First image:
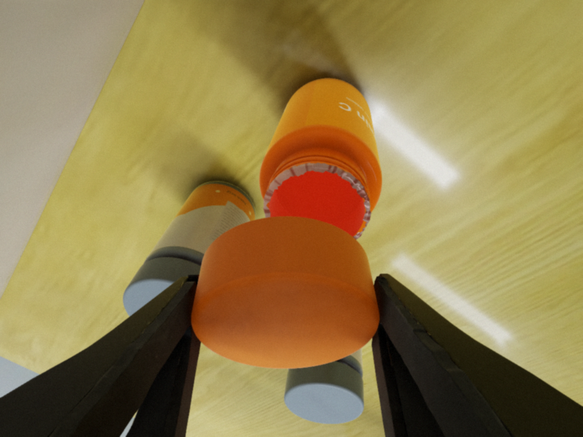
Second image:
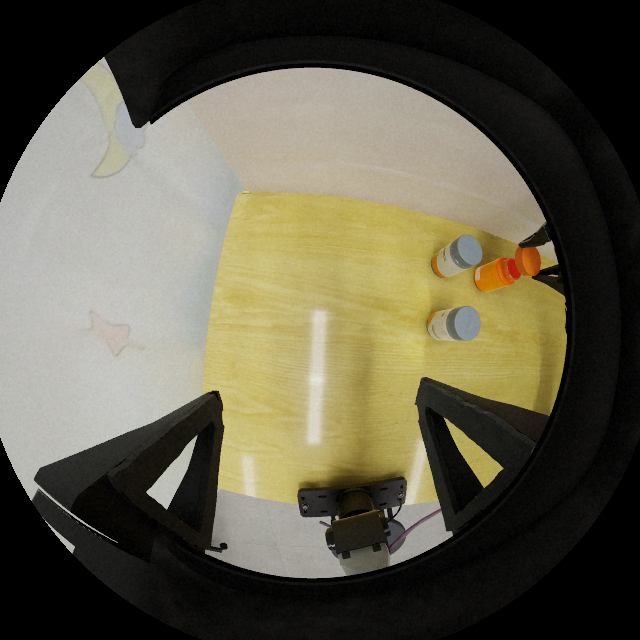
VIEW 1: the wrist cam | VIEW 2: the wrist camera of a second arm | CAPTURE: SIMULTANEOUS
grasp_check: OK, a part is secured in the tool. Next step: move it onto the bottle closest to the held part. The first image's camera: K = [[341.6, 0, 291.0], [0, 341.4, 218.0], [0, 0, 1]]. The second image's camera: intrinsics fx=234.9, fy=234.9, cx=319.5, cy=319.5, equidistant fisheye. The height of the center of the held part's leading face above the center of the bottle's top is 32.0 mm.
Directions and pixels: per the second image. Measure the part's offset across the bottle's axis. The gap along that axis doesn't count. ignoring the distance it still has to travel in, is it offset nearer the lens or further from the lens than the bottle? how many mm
nearer the lens, 3.5 mm
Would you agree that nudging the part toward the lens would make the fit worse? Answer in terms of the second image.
Yes
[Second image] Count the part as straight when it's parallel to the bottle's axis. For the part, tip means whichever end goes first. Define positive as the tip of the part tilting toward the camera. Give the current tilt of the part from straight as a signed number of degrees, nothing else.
-6
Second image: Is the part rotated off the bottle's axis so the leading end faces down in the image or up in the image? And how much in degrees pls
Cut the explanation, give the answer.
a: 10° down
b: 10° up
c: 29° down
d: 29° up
b
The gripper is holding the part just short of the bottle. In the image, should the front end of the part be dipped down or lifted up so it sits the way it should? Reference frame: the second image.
down
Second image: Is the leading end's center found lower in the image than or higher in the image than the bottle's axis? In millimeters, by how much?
Higher, 6.4 mm
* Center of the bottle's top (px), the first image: [316, 212]
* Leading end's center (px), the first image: [285, 275]
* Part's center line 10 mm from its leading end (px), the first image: [285, 303]
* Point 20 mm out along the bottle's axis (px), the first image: [312, 247]
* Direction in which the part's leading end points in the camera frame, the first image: [-0.02, -0.69, 0.72]
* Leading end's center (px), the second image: [524, 260]
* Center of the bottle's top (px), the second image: [514, 268]
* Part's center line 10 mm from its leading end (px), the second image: [528, 260]
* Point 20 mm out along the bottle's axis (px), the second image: [522, 265]
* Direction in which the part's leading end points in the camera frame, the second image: [0.03, -0.13, 0.99]
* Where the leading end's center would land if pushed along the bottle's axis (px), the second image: [511, 265]
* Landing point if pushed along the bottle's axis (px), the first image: [297, 214]
